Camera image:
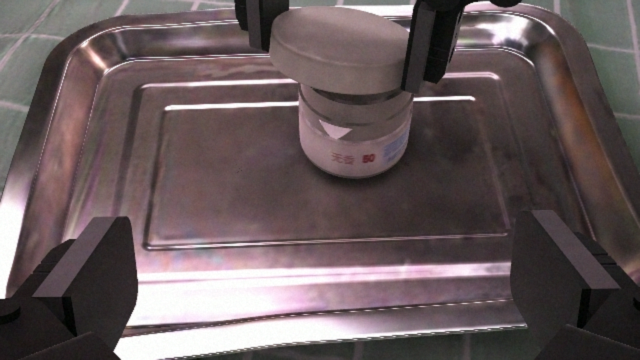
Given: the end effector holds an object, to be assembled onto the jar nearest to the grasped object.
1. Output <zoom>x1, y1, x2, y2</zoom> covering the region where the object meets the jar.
<zoom>210, 0, 510, 300</zoom>
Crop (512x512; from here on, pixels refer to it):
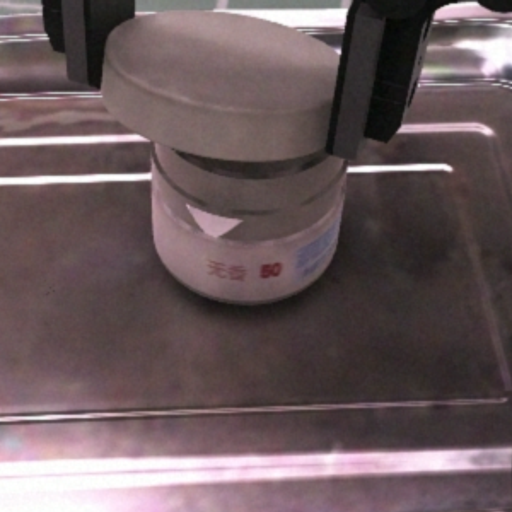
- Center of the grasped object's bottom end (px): (222, 104)
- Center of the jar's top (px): (252, 108)
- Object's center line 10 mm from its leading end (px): (228, 61)
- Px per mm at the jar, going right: 4.3
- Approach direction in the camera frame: [0.00, 0.61, 0.79]
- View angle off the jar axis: 48°
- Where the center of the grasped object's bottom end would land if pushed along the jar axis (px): (220, 141)
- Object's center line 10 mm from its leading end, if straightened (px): (223, 68)
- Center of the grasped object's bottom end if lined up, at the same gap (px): (254, 71)
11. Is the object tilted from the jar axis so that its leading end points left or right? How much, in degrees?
Left, 6°
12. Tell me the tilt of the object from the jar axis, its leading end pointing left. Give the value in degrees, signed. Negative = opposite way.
+6
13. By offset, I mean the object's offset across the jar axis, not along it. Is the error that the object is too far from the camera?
No
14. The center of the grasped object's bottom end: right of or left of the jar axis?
Left
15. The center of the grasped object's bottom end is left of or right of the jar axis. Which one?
Left
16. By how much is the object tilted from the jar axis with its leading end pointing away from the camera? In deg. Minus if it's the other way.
-18
